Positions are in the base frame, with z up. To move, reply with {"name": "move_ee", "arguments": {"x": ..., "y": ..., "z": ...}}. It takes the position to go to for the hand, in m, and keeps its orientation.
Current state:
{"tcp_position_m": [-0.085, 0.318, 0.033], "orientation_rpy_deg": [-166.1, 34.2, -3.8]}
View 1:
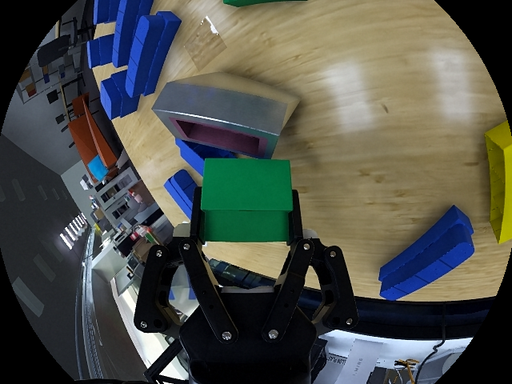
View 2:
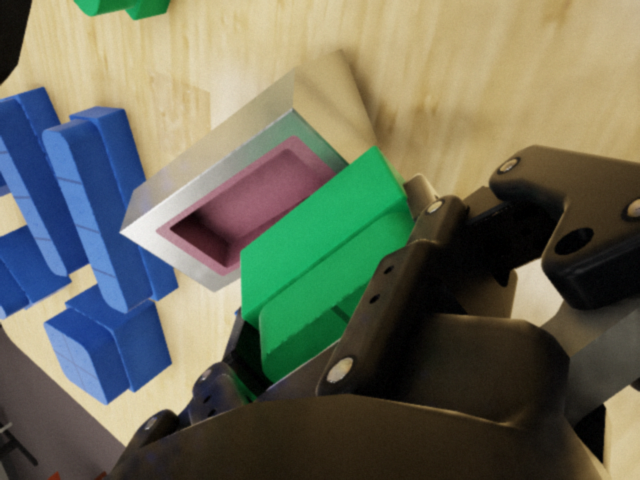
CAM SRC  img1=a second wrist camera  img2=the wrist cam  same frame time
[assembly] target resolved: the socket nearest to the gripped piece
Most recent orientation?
[-166.1, 34.2, -3.8]
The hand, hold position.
{"name": "move_ee", "arguments": {"x": -0.085, "y": 0.318, "z": 0.033}}
